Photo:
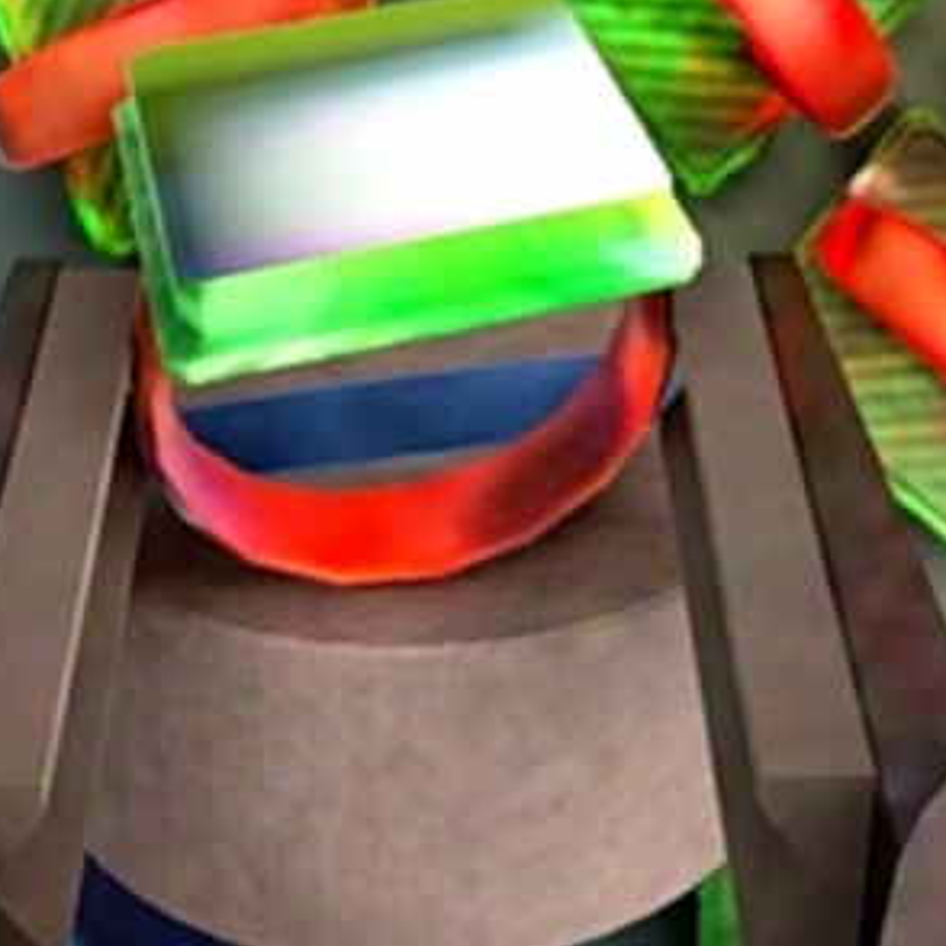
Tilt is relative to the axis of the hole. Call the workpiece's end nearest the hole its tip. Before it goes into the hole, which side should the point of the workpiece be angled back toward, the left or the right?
It should be angled back toward the left.
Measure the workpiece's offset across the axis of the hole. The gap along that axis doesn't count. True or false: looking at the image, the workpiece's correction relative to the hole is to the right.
False
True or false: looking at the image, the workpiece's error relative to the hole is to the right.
True
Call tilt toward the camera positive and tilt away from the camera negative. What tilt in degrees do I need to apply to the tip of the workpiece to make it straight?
+9°
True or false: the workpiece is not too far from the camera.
True
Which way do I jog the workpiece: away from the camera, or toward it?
away
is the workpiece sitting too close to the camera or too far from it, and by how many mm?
too close to the camera, 25.8 mm
